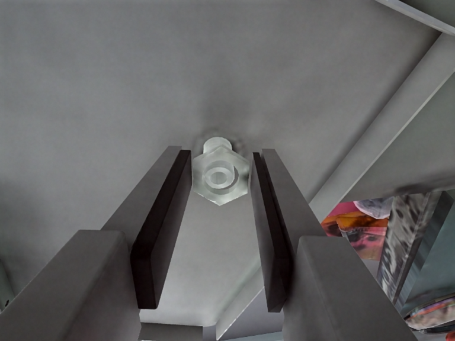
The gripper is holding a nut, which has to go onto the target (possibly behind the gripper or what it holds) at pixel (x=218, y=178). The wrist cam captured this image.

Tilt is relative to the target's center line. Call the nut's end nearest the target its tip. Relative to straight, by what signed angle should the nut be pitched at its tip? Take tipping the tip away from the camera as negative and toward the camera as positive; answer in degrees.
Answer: +19.2°

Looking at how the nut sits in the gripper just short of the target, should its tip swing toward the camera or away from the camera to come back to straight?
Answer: Its tip should swing 19.2° toward the camera.

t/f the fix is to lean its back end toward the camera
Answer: false

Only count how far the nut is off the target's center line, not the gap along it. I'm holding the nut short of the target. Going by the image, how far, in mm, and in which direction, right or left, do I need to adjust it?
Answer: 1 mm, left

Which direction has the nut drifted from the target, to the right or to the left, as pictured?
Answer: It has drifted to the right.

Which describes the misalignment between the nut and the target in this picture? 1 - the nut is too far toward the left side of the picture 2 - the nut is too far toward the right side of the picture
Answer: 2

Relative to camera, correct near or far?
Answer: Far

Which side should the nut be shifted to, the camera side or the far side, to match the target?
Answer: The far side, 5 mm.

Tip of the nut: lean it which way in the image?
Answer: Left

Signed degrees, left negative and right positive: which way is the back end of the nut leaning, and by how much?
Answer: -3.6°

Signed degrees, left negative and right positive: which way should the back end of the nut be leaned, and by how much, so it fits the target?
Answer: +3.6°
